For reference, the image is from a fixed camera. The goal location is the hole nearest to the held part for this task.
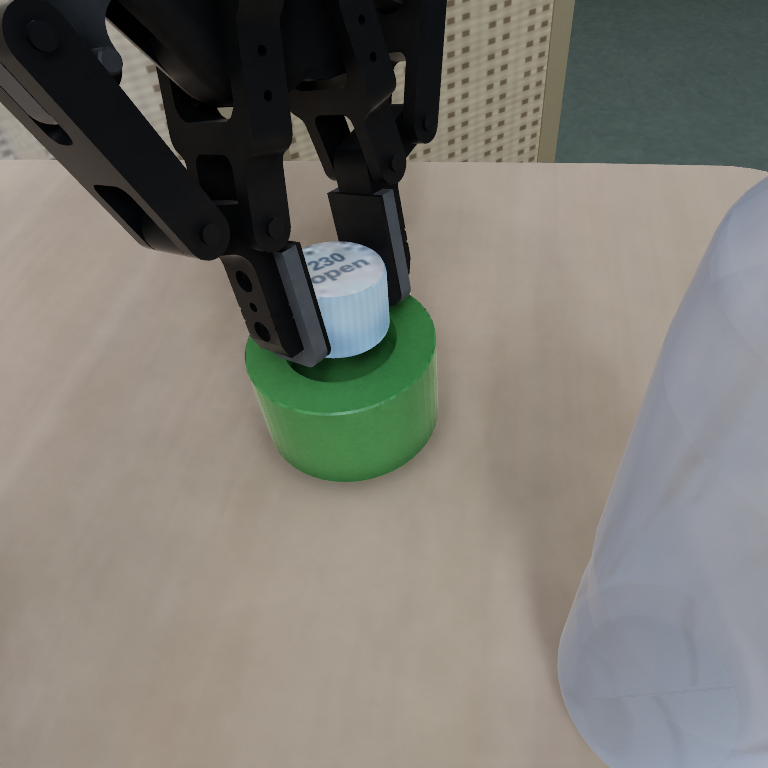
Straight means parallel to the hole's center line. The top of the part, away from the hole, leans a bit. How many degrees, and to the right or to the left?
5° to the right

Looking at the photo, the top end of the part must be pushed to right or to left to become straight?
left

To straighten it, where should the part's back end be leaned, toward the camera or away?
It should be leaned toward the camera.

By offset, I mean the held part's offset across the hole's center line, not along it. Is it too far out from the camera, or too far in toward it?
Too far out from the camera, 1 mm.

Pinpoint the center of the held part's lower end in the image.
(337, 325)

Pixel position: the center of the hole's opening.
(339, 339)

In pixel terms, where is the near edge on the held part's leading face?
(344, 358)

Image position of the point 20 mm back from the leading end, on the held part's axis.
(333, 273)

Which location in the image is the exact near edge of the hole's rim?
(347, 381)

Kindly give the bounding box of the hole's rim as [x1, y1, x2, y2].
[282, 301, 397, 382]

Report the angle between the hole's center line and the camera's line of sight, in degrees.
47 degrees

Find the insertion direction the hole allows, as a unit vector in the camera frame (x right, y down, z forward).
[0.09, 0.66, 0.74]

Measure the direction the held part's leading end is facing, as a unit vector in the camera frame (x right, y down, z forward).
[0.02, 0.73, 0.68]

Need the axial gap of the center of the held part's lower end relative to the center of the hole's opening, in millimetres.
5 mm

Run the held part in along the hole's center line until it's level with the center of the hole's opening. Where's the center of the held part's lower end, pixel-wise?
(340, 337)

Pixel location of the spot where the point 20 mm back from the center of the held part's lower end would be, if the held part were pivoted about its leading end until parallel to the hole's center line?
(328, 277)

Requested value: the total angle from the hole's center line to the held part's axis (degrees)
7 degrees

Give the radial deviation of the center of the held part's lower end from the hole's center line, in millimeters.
1 mm
